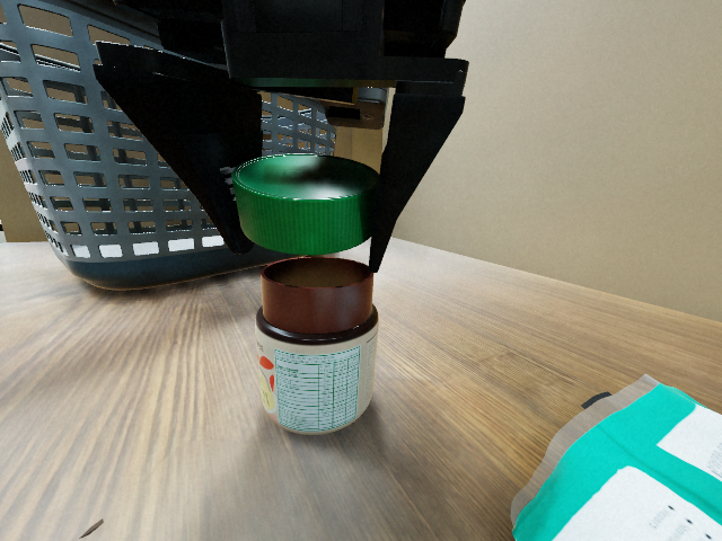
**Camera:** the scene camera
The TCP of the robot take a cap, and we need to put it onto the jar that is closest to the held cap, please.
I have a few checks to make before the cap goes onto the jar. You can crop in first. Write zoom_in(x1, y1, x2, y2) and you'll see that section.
zoom_in(170, 100, 420, 350)
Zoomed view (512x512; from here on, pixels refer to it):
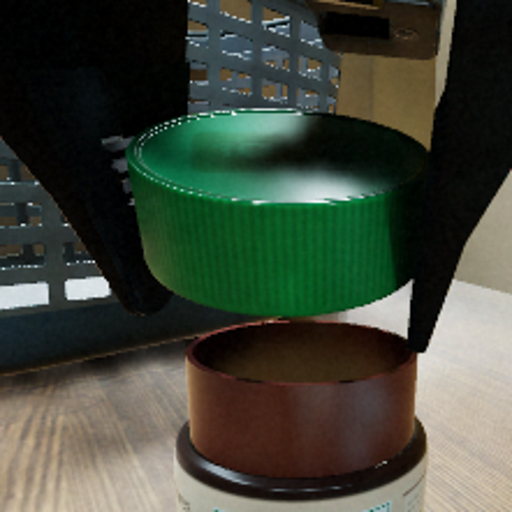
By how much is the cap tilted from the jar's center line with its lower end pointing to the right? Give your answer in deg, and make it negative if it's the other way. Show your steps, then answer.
Lower end at (289, 242)
20 mm back along its center line: (287, 164)
If it were straight, that would be at (289, 159)
The difference has a component of 1.8 px to the left
At about 4.31 px/mm, that's 1.8 / 4.31 = 0.4 mm
Its back end leans asin(0.4 / 20) = 1° that way, so its lower end points to the right
Final answer: 1
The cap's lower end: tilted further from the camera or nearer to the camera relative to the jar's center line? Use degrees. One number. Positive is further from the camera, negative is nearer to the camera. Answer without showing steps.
21
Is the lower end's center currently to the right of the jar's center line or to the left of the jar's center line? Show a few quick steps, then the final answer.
Lower end at (289, 242), jar at (305, 346)
Gap along the axis ≈ 26.3 mm
Pushed straight on, it lands at (290, 342)
Its miss has a component of 15.2 px to the left
Scale that way ≈ 3.85 px/mm
Offset = 15.2 / 3.85 = 3.9 mm
Final answer: Left
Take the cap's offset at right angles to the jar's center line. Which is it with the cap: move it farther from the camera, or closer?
Move it closer to the camera, 3.8 mm.
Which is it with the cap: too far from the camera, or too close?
Too far from the camera, 3.8 mm.
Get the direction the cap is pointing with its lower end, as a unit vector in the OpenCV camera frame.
[-0.08, 0.80, 0.60]
